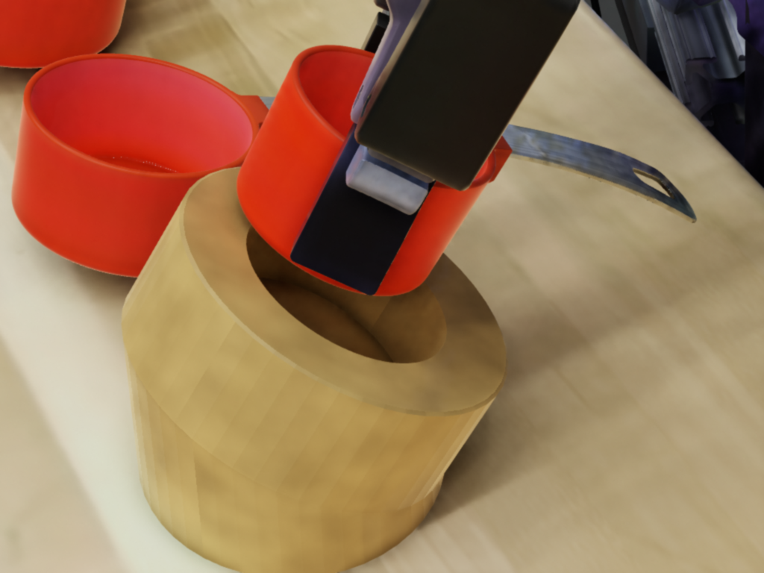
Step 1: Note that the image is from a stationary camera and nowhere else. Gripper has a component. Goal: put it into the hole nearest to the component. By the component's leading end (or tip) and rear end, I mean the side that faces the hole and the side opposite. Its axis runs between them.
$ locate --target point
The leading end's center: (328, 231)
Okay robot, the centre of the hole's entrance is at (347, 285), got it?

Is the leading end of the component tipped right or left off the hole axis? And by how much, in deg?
Right, 1°
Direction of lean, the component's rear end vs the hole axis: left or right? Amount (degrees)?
Left, 1°
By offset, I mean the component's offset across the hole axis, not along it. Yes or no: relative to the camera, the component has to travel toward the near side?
Yes
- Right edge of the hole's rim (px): (444, 345)
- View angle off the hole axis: 61°
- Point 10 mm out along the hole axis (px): (367, 253)
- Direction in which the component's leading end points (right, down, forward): [-0.45, 0.76, 0.47]
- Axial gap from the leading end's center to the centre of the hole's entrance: 2.3 mm
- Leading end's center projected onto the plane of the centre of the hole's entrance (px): (324, 239)
